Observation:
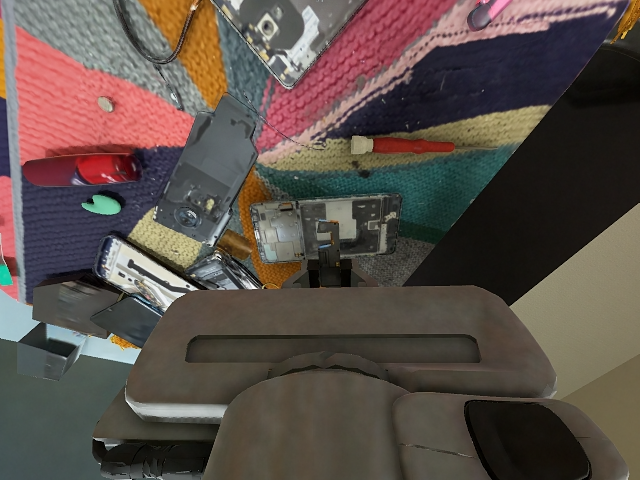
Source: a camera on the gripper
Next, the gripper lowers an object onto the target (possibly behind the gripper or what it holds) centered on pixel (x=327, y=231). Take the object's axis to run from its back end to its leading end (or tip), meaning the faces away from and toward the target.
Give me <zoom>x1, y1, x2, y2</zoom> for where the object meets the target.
<zoom>130, 80, 470, 420</zoom>
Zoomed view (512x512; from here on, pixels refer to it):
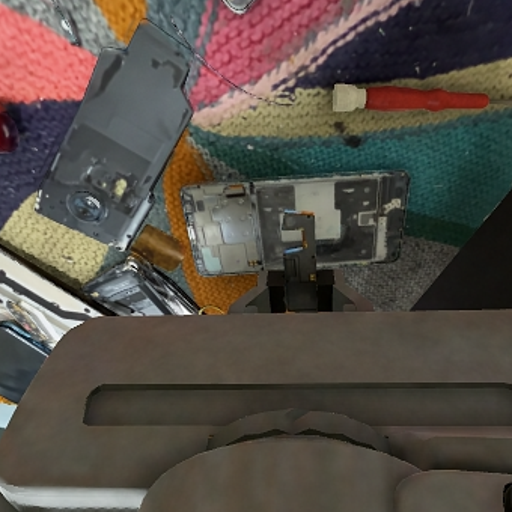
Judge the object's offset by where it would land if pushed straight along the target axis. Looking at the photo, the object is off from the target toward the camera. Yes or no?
Yes
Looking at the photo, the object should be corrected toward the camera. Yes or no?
No
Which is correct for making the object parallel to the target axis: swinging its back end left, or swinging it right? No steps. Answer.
right
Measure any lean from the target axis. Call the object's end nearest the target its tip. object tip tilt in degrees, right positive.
3
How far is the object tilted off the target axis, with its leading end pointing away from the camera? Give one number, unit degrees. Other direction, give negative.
+1
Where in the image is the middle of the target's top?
(297, 227)
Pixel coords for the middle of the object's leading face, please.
(300, 264)
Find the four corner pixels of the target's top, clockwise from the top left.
(177, 184), (412, 169), (400, 265), (197, 277)
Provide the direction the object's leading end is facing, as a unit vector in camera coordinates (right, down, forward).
[0.03, -0.52, 0.86]
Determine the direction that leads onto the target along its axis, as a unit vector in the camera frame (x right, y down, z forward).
[-0.03, -0.52, 0.85]
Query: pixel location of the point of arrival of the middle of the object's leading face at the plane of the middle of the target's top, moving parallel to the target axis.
(294, 211)
